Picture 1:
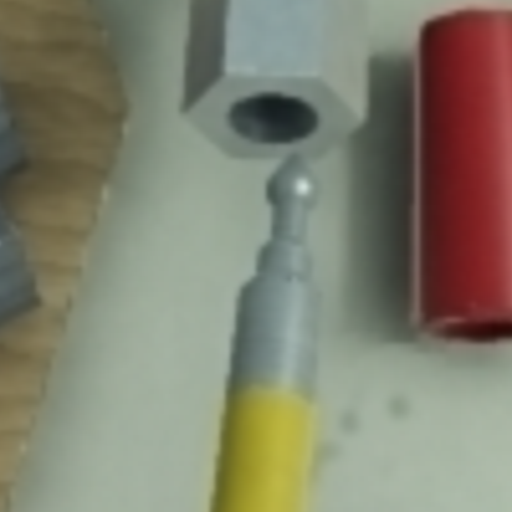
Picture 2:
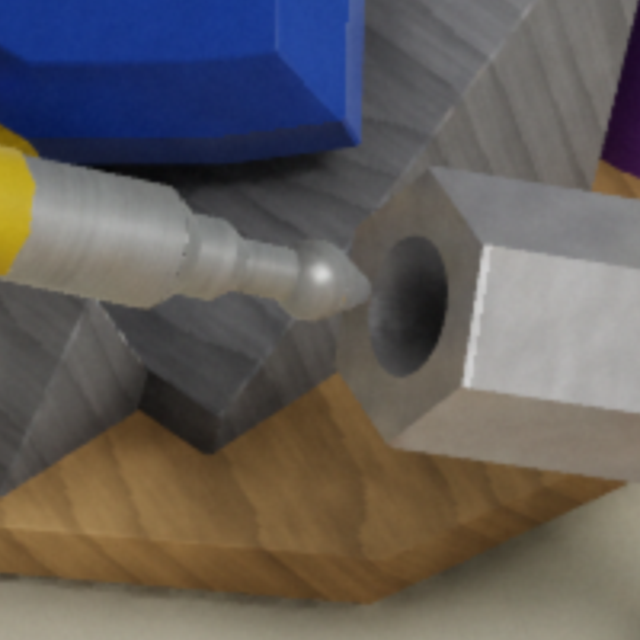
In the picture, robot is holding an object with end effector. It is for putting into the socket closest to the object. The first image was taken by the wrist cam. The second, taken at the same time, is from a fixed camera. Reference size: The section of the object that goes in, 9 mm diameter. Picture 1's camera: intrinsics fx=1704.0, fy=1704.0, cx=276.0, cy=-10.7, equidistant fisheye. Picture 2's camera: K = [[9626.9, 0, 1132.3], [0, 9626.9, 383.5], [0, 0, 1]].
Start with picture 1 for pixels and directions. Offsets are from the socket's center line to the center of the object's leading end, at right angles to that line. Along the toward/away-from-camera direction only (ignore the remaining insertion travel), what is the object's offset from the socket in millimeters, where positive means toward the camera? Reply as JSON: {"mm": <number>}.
{"mm": 2}
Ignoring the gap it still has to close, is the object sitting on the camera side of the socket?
Yes
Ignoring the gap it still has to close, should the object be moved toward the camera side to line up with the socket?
No
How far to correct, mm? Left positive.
3 mm
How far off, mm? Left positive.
-3 mm
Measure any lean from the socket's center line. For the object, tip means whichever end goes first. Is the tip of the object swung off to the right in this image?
Yes.
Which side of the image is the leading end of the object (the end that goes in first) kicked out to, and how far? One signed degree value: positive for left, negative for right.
-3°
